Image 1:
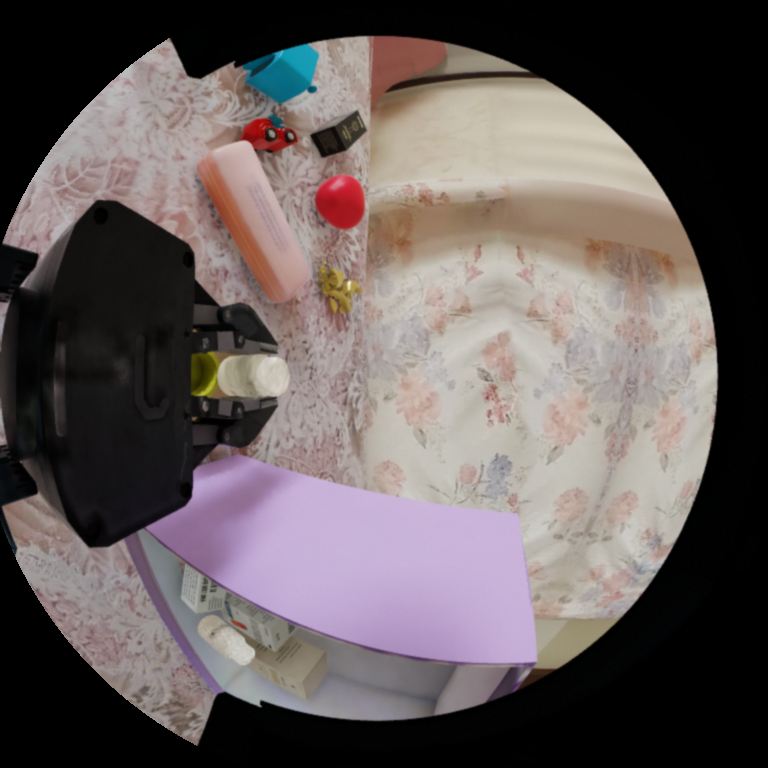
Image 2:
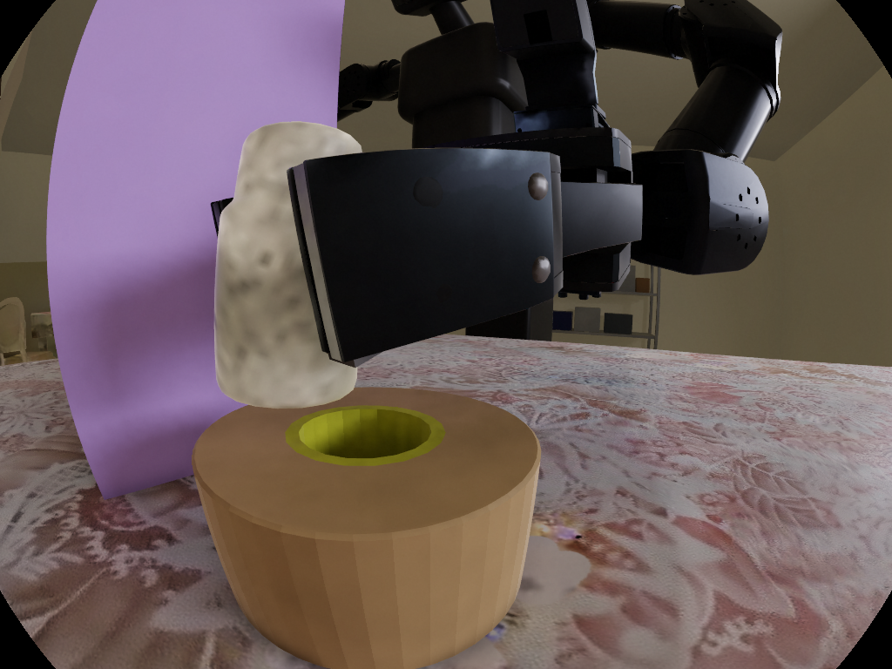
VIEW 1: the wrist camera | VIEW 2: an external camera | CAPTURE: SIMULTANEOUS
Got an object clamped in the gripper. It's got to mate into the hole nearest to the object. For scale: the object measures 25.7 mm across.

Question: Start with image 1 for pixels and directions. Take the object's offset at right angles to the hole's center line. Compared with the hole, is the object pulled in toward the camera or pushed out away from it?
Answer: Pushed out
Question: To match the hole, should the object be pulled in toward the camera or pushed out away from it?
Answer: Pulled in
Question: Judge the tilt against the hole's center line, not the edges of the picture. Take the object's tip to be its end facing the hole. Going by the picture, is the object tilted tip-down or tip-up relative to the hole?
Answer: tip-down
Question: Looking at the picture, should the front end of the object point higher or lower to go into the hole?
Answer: higher
